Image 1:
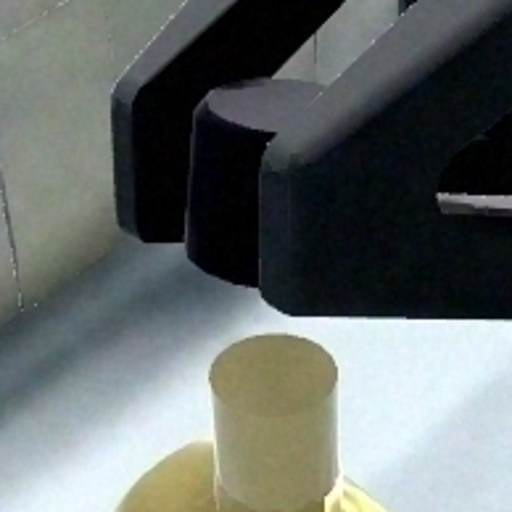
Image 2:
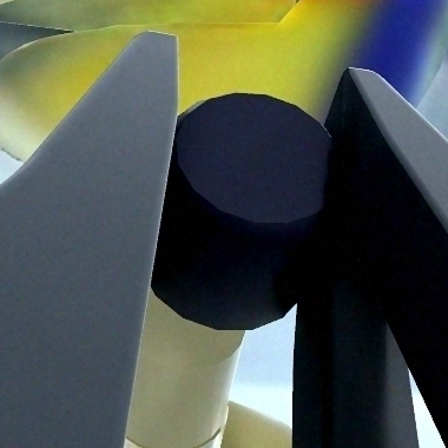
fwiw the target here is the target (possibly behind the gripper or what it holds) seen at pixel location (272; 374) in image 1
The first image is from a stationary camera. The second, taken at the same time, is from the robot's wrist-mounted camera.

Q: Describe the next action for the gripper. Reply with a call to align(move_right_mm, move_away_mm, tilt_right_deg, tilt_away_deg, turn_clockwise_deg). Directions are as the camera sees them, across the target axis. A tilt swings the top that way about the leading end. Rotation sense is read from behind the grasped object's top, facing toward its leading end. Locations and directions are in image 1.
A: align(-0.3, -3.2, -8, -11, 0)
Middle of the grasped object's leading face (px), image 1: (270, 256)
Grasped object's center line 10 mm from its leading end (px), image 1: (280, 149)
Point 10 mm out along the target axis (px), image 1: (268, 285)
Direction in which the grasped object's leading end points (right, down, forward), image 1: [-0.04, 0.89, 0.45]
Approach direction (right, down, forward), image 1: [0.10, 0.79, 0.61]
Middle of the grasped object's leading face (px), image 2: (224, 257)
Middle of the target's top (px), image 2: (184, 321)
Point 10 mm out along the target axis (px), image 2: (200, 241)
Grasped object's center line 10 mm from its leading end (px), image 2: (249, 186)
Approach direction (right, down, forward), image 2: [-0.22, 0.82, 0.53]
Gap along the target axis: 11 mm
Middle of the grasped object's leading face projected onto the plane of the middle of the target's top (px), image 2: (206, 343)
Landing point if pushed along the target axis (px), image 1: (275, 350)
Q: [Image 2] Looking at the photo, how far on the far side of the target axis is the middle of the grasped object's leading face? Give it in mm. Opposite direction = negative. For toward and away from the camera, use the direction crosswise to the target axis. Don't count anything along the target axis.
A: -2
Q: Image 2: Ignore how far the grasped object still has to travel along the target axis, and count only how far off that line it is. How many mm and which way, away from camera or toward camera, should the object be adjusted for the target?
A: 2 mm away from the camera.
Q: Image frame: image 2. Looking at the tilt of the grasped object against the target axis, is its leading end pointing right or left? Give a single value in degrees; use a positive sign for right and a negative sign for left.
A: -3.8
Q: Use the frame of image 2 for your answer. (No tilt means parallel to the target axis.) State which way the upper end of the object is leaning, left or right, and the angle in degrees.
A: Right, 3.8 degrees
